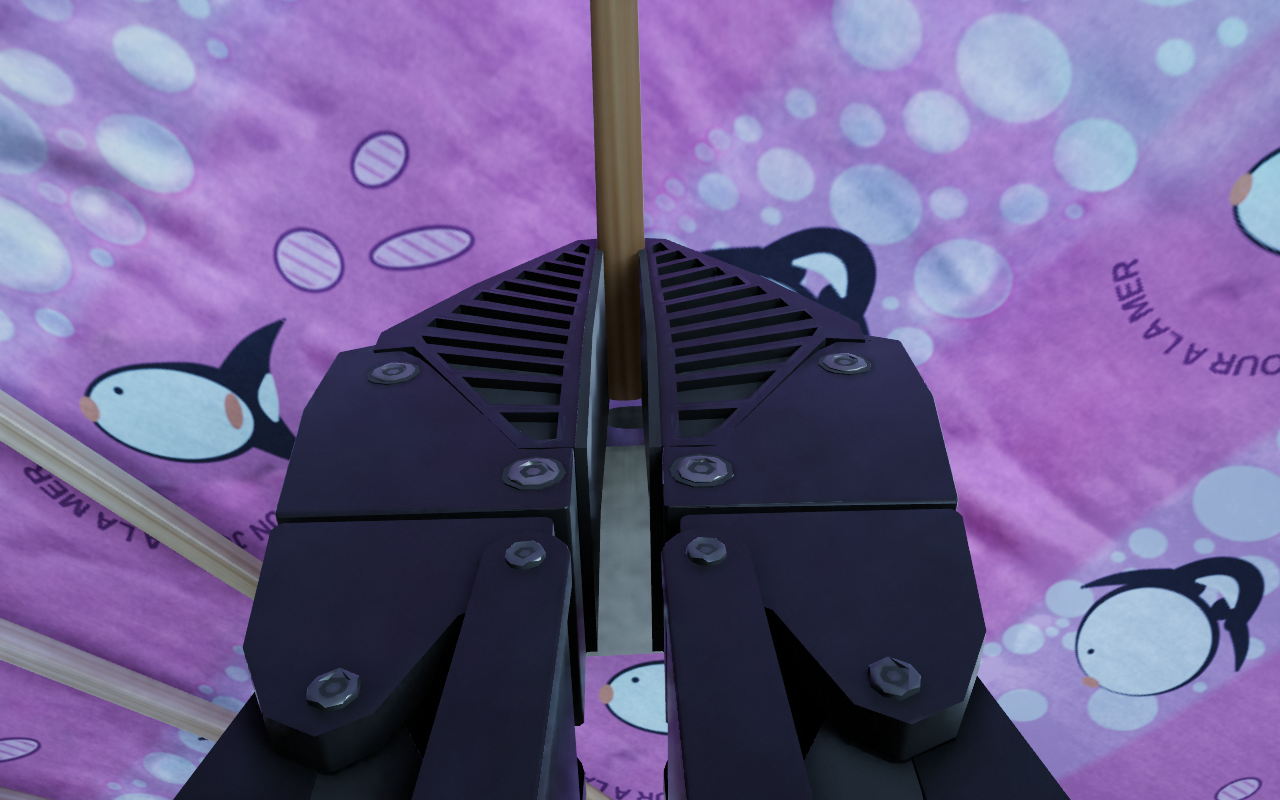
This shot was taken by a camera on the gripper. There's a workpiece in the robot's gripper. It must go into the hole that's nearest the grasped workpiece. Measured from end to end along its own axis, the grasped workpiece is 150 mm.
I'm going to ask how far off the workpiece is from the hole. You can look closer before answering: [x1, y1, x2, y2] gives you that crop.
[500, 200, 750, 450]
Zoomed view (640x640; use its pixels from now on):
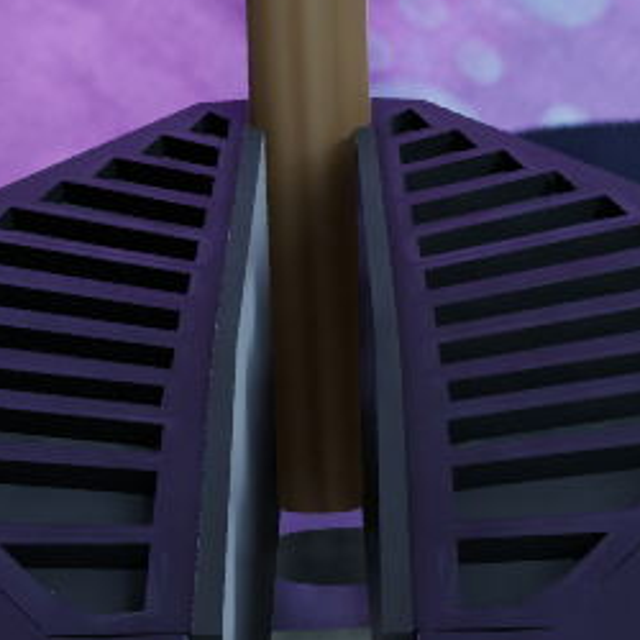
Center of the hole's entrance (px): (349, 555)
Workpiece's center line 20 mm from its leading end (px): (312, 211)
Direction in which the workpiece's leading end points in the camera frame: [0.02, 0.90, 0.44]
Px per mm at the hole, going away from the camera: 7.2
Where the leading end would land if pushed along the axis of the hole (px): (322, 544)
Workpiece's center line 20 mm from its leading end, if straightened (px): (311, 213)
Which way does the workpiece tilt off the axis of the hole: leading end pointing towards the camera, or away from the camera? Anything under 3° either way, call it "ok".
ok
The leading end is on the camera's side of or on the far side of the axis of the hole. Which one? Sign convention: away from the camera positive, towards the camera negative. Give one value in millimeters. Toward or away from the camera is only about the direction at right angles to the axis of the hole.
2
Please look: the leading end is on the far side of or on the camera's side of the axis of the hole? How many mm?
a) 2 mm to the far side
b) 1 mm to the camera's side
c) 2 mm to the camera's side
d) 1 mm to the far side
a
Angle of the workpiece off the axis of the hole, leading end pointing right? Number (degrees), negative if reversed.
0
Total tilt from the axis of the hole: 1°
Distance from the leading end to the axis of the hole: 2 mm
